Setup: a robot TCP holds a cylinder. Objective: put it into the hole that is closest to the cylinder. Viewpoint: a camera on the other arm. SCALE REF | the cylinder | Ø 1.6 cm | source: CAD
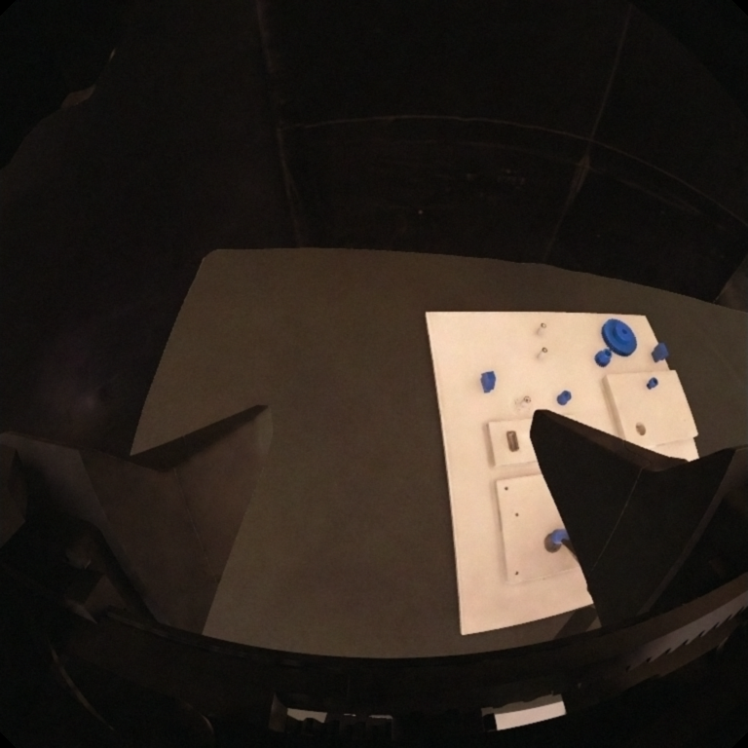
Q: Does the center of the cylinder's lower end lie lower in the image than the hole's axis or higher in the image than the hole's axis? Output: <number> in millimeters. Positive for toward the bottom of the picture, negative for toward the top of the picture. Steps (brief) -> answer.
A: Leading end at (557, 536), hole at (552, 542)
Gap along the axis ≈ 5.4 mm
Pushed straight in, it lands at (555, 536)
Its miss has a component of 5.9 px toward the top of the picture
Scale that way ≈ 0.92 px/mm
Offset = 5.9 / 0.92 = 6.4 mm
Final answer: -6.4
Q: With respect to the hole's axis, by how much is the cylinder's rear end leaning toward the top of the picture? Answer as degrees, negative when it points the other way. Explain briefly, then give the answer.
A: Leading end at (557, 536)
20 mm back along its center line: (565, 535)
If it were straight, that would be at (566, 534)
The difference has a component of 1.4 px toward the bottom of the picture
At about 0.98 px/mm, that's 1.4 / 0.98 = 1.4 mm
Its rear end leans asin(1.4 / 20) = 4° that way, so its leading end points toward the top of the picture
Final answer: -4
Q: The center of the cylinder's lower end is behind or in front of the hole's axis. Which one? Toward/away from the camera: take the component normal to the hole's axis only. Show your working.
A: Leading end at (557, 536), hole at (552, 542)
Gap along the axis ≈ 5.4 mm
Pushed straight in, it lands at (555, 536)
Its miss has a component of 3.0 px away from the viewer
Scale that way ≈ 0.83 px/mm
Offset = 3.0 / 0.83 = 3.6 mm
Final answer: behind
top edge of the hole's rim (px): (552, 535)
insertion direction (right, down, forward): [0.00, 0.49, 0.87]
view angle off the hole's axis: 27 deg
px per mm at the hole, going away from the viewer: 0.8
